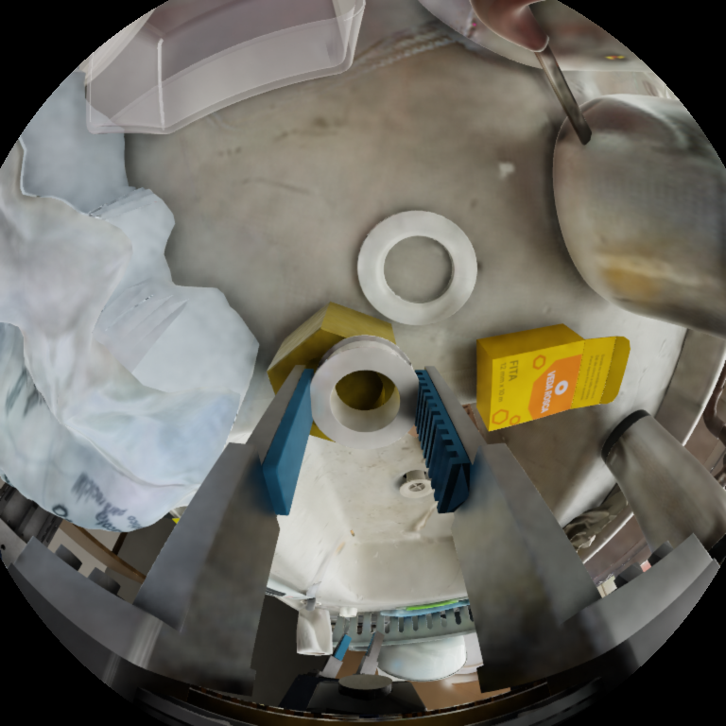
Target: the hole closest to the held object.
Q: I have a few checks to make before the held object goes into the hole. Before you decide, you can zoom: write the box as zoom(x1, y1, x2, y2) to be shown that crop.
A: zoom(280, 250, 530, 500)
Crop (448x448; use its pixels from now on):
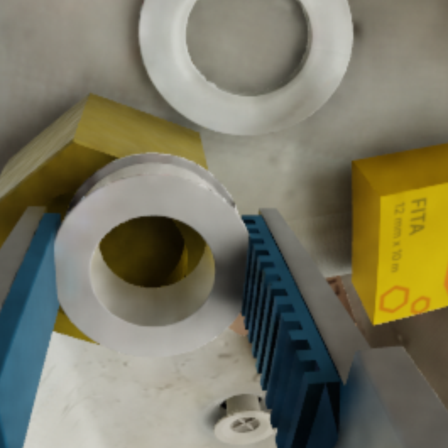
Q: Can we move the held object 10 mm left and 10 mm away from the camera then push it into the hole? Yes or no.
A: No. Swing the held object's tail end 11° away from the camera, pivoting on its leading end. Then make that move, and push it straight in.
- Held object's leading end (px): [152, 239]
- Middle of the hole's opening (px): [102, 262]
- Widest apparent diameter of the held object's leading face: 177 px
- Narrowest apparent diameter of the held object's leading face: 163 px
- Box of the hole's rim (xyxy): [19, 187, 187, 324]
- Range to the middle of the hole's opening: 11.3 cm
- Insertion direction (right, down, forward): [0.00, -0.50, 0.87]
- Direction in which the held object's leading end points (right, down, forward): [0.00, -0.33, 0.95]
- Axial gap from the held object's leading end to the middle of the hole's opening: 4 mm
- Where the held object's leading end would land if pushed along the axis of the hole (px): [152, 229]
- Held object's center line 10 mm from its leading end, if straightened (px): [152, 269]
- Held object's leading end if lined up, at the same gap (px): [101, 273]
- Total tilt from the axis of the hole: 11°
